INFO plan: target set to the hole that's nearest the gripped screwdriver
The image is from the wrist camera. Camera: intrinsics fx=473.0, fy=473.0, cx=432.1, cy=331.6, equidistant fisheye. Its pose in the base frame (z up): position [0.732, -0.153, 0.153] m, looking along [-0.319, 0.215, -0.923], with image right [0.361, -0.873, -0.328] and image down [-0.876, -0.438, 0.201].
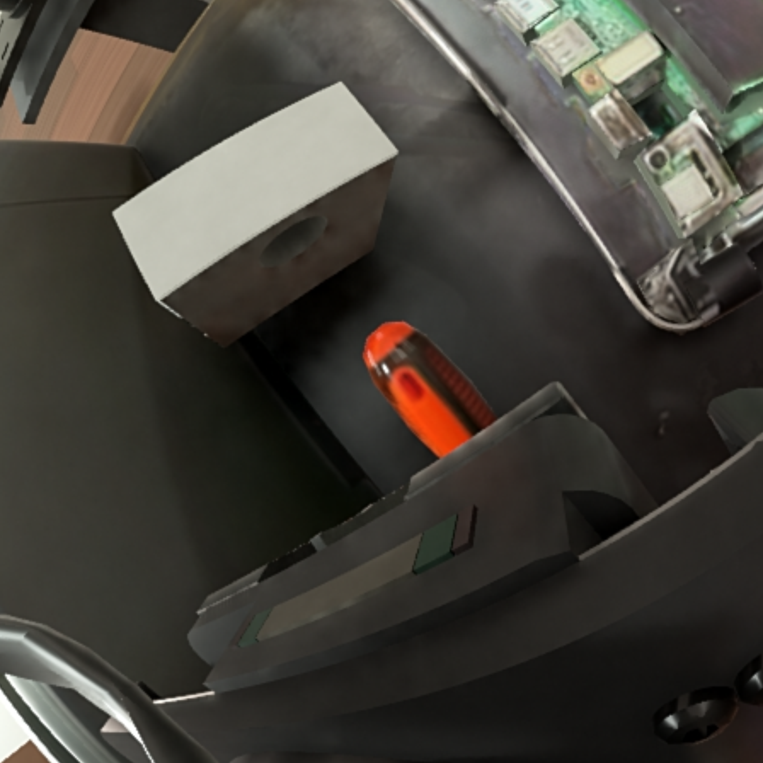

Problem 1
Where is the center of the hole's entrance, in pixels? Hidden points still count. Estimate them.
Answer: (293, 242)

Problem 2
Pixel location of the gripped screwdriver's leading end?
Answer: (375, 330)

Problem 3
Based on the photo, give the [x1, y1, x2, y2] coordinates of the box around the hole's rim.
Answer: [258, 215, 327, 267]

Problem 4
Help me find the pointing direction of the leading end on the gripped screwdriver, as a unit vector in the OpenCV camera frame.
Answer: [-0.65, -0.76, -0.09]

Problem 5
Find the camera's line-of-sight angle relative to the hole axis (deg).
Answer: 69.5°

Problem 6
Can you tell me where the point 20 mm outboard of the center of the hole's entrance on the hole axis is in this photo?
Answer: (337, 307)

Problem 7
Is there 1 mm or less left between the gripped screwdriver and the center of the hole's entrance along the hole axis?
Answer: no

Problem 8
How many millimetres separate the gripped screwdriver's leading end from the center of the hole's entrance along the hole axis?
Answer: 29.5 mm

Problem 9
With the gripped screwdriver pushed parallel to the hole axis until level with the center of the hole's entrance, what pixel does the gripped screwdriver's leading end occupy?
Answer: (310, 237)

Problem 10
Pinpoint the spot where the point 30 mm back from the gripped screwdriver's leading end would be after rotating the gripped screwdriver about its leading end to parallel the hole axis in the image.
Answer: (447, 429)

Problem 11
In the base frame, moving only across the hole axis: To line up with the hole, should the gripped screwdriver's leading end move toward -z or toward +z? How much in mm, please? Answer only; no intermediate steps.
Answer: +z, 5.6 mm

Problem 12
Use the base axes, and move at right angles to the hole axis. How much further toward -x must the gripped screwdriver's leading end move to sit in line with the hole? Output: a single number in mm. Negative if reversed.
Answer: +1.5

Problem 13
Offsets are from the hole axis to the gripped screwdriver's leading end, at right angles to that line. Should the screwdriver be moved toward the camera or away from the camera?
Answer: toward the camera

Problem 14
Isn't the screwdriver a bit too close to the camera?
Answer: No

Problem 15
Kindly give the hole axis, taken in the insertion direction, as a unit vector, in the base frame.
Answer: [0.49, 0.87, 0.00]

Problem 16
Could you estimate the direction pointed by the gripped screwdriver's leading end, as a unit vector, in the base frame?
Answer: [0.46, 0.88, 0.14]

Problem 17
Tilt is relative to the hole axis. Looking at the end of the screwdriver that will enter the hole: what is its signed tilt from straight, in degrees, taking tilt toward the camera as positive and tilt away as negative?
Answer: 6.2°

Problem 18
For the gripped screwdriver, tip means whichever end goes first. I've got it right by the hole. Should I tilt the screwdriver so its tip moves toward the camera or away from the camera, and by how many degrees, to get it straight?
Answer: Tip away from the camera, 6.2°

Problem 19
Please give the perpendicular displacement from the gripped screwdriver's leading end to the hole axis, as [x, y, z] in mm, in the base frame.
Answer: [-1.5, 0.8, 5.6]

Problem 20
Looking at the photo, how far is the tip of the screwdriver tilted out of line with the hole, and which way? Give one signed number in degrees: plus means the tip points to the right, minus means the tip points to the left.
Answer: -5.3°

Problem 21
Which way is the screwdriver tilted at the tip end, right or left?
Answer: Left
